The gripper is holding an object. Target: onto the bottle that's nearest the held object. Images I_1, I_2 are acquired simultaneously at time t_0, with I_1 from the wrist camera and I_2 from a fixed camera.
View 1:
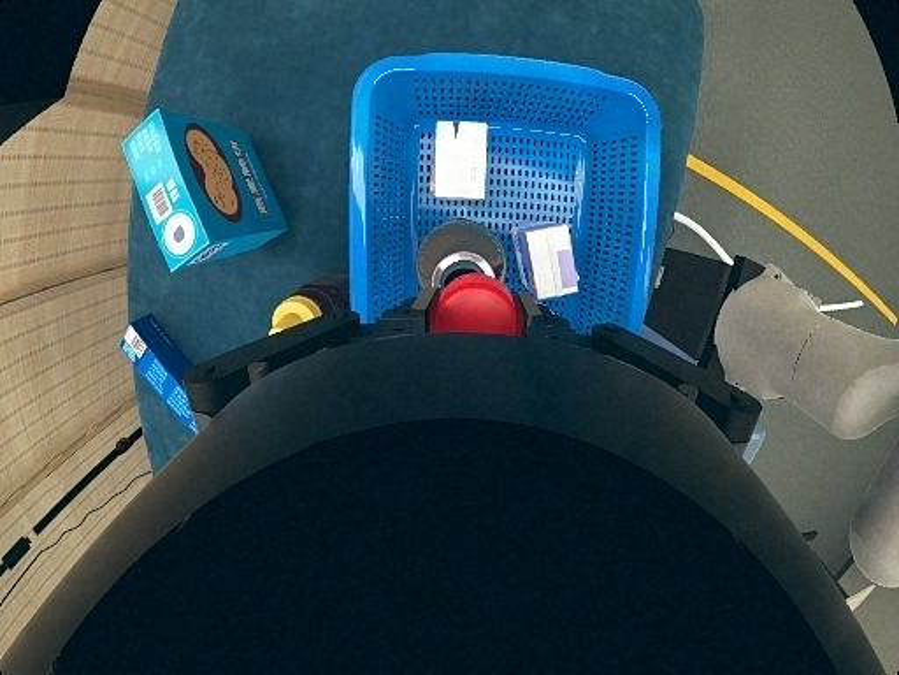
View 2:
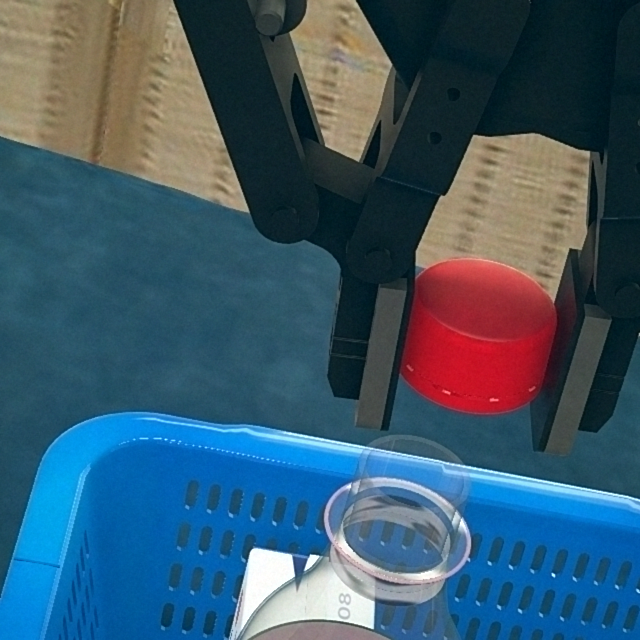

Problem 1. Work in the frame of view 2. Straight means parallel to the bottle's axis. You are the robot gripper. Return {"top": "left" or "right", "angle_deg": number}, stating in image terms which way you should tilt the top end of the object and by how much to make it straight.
{"top": "right", "angle_deg": 3}
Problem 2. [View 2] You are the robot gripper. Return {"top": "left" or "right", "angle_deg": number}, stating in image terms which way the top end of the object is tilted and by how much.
{"top": "left", "angle_deg": 3}
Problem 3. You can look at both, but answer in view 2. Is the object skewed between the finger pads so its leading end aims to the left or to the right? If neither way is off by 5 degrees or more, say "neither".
neither
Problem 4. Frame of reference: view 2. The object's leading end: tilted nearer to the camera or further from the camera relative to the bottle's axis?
Further
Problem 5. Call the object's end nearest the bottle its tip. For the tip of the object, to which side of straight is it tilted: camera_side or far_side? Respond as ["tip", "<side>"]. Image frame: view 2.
["tip", "far_side"]
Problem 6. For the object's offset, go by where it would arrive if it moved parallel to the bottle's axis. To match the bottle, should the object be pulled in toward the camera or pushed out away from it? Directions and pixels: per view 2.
Pushed out
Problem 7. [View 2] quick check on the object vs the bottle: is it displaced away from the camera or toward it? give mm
toward the camera, 0.8 mm
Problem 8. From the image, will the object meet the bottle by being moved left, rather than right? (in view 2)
Yes
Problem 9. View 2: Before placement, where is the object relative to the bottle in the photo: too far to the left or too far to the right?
It's too far to the right.
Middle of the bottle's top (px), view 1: [464, 290]
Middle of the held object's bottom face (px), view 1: [476, 311]
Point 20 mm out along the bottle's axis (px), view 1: [466, 300]
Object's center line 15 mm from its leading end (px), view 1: [476, 322]
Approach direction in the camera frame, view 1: [0.01, -0.32, 0.95]
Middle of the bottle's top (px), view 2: [415, 472]
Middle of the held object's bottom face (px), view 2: [468, 364]
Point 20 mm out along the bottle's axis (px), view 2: [437, 401]
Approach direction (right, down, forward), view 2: [-0.19, 0.79, 0.58]
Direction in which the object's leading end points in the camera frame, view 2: [-0.14, 0.79, 0.60]
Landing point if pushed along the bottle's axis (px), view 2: [432, 480]
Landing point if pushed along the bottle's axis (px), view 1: [472, 293]
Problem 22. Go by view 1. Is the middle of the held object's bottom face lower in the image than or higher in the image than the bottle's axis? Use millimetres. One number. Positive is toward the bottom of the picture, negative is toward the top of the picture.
1.6
